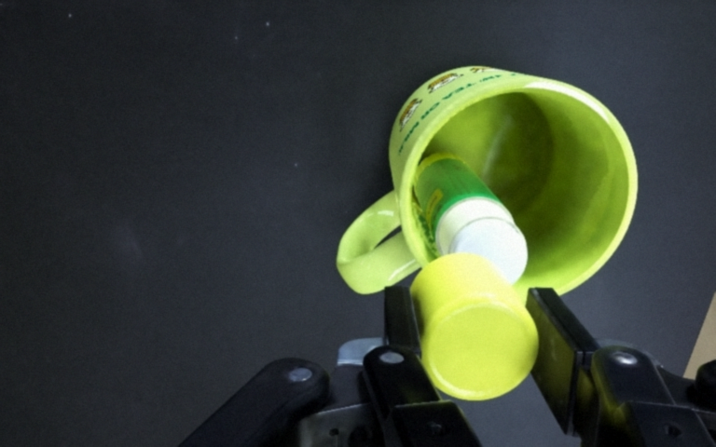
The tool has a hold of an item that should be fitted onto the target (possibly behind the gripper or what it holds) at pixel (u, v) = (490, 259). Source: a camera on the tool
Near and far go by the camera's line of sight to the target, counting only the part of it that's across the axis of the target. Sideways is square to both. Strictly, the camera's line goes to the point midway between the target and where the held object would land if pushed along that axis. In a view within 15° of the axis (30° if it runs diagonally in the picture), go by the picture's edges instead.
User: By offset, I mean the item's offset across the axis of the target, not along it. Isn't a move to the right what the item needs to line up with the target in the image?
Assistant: Yes
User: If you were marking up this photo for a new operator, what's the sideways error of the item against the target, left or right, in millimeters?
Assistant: Left, 14.3 mm
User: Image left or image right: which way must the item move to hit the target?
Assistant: Image right
